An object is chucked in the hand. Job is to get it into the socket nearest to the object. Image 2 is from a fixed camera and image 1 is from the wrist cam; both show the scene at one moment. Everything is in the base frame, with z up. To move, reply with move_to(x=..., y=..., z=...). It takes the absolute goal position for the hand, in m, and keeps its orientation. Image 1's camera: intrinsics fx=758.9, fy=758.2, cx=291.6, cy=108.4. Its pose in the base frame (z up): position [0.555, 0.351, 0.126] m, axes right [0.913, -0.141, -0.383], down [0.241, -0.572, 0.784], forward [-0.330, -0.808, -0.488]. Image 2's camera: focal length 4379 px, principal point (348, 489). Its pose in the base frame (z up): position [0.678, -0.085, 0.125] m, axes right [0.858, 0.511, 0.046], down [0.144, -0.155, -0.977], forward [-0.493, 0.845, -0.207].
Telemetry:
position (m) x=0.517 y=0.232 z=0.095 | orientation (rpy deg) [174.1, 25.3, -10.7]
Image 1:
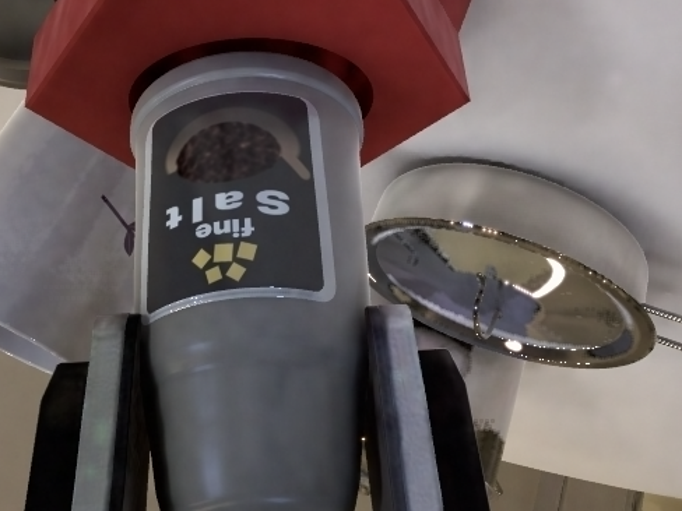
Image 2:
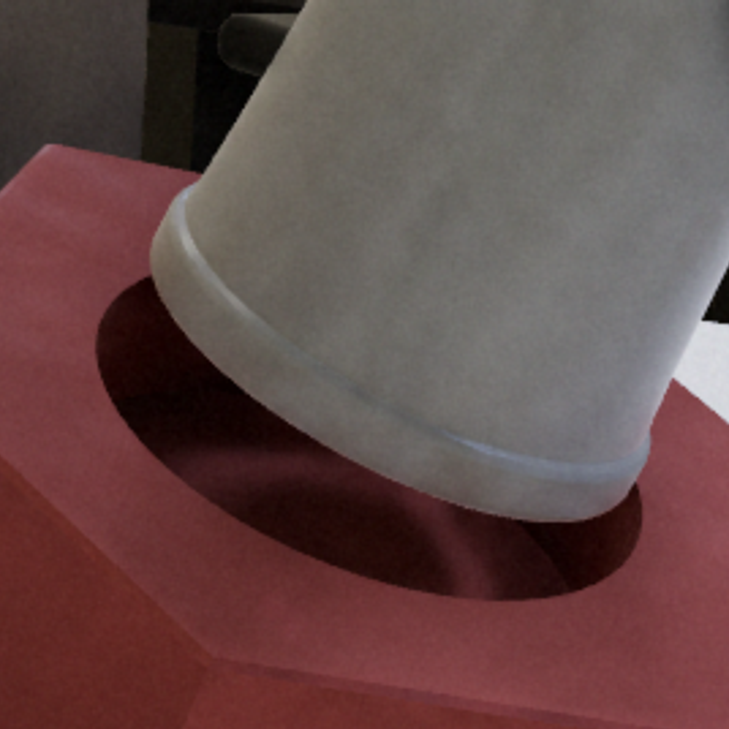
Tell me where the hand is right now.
x=0.517 y=0.232 z=0.095
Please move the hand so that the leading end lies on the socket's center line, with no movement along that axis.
move_to(x=0.518, y=0.231, z=0.095)
